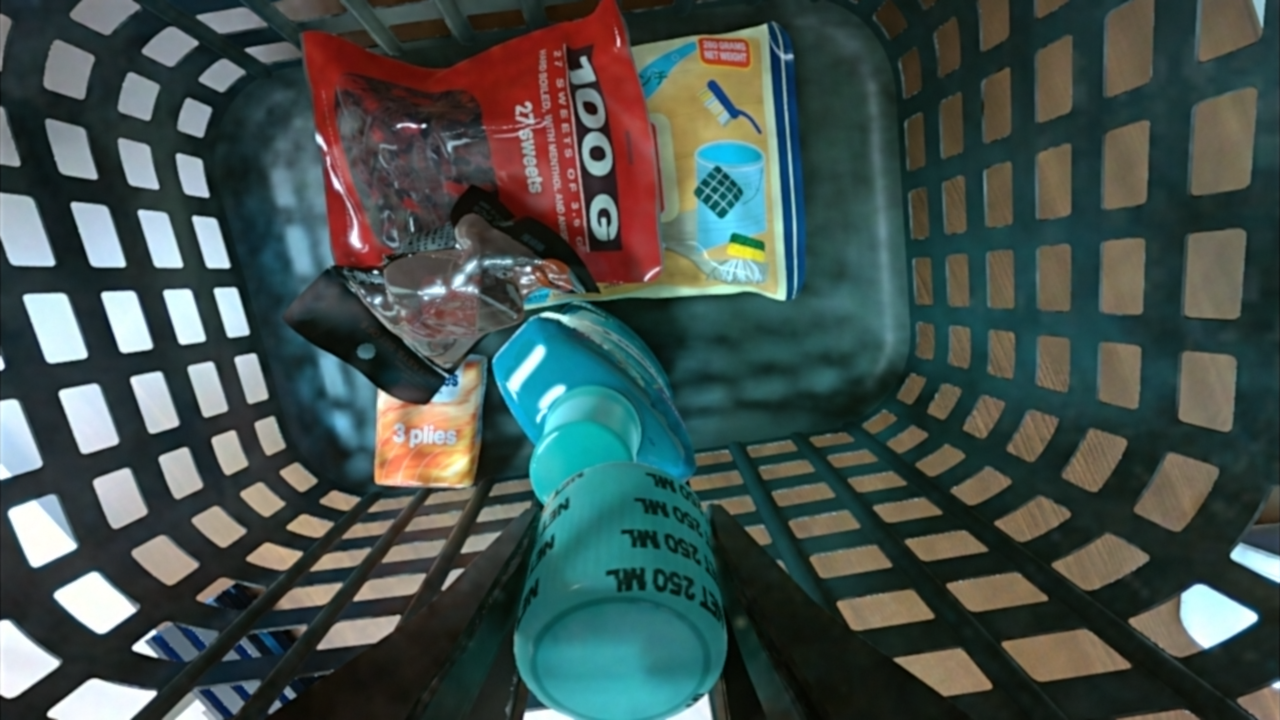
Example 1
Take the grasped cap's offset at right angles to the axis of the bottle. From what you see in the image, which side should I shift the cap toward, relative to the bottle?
The left
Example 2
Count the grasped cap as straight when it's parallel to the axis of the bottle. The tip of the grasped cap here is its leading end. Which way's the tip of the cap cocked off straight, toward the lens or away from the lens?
Toward
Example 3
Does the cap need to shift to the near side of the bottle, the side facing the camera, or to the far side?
near
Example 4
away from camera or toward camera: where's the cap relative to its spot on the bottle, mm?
away from camera, 4.6 mm
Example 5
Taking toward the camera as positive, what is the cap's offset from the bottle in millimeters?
-4.6 mm
